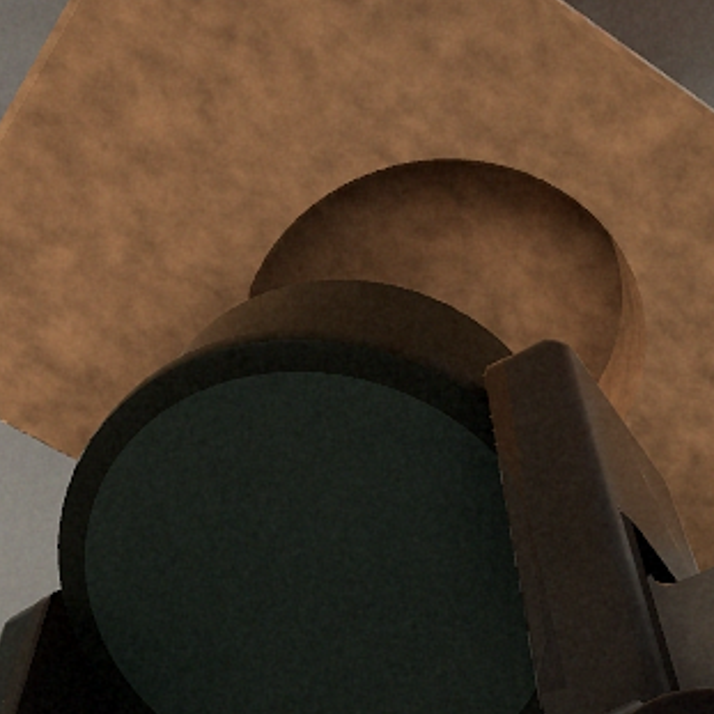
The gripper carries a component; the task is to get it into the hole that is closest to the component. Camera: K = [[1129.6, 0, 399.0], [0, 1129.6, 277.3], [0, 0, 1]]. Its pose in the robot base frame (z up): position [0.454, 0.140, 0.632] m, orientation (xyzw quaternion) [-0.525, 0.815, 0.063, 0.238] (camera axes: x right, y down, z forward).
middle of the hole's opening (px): [443, 356]
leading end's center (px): [353, 480]
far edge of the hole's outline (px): [452, 528]
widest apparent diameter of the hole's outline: 408 px
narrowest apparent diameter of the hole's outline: 367 px
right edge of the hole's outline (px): [646, 341]
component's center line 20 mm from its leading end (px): [316, 593]
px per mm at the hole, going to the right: 9.2
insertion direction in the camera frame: [-0.03, -0.37, 0.93]
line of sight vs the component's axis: 30°
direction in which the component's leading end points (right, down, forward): [0.12, -0.32, 0.94]
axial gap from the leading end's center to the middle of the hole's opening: 11 mm
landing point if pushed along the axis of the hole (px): [353, 428]
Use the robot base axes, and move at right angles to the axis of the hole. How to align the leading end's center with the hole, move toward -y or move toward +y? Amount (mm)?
-y, 13 mm
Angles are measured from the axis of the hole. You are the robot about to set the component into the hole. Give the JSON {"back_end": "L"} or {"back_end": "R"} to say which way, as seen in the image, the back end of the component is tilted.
{"back_end": "L"}
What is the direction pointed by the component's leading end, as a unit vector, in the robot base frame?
[0.54, 0.09, -0.84]
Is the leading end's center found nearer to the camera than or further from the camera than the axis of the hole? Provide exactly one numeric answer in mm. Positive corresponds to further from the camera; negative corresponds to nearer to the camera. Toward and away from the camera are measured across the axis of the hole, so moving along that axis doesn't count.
+8
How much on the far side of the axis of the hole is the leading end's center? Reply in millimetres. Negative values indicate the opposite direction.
+8
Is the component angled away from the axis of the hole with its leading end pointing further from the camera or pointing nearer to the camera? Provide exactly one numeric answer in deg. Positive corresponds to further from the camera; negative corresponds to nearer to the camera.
+4
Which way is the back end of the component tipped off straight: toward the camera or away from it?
The back end is tipped toward the camera.
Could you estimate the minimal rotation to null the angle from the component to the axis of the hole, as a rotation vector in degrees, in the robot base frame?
[5, -7, 3]
